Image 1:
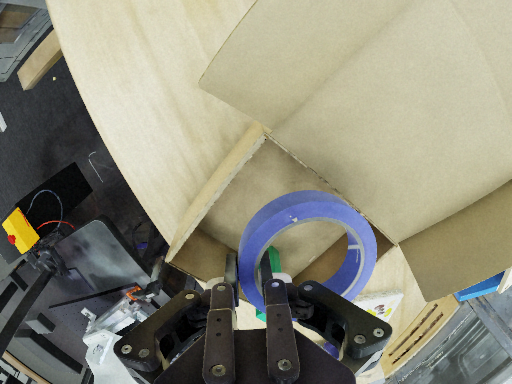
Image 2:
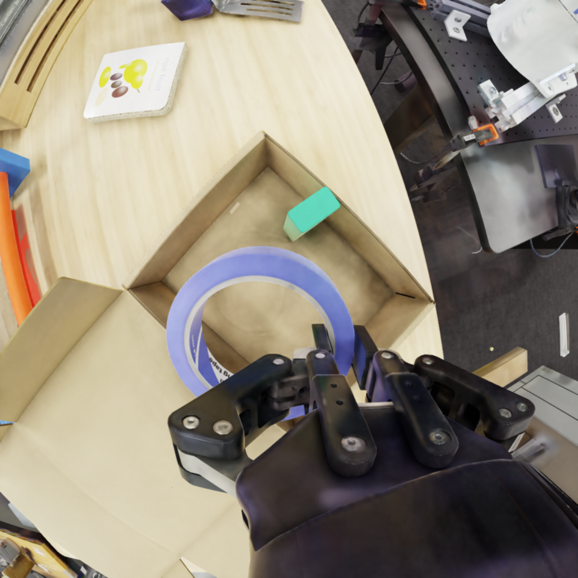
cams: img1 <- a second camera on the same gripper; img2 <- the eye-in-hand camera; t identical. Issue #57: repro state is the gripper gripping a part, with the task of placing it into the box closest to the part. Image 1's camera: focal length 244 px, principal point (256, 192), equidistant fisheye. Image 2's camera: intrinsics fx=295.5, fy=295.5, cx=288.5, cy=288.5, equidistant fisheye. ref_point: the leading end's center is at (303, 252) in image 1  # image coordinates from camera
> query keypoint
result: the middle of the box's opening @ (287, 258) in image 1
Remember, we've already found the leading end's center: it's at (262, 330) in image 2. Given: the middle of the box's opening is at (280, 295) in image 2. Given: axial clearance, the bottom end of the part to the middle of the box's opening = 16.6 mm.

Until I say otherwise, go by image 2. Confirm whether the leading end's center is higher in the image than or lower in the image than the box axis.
Lower
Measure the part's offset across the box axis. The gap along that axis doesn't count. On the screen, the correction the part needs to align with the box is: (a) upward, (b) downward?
(a) upward
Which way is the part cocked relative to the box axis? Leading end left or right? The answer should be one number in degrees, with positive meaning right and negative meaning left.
3
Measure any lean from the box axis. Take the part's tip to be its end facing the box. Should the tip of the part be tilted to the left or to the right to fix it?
The tip should be tilted to the left.
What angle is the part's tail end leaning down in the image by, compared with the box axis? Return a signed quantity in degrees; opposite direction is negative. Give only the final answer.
11
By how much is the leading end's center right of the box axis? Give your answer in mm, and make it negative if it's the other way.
-11.4
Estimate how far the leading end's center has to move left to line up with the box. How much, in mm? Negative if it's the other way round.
-11.4
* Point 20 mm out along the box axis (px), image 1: (290, 274)
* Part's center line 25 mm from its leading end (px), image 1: (311, 270)
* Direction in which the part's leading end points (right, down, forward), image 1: [-0.05, -0.27, 0.96]
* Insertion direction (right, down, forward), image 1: [-0.02, -0.45, 0.89]
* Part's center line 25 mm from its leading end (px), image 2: (258, 350)
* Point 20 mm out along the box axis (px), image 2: (281, 300)
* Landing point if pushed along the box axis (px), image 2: (263, 324)
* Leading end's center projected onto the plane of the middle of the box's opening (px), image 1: (300, 239)
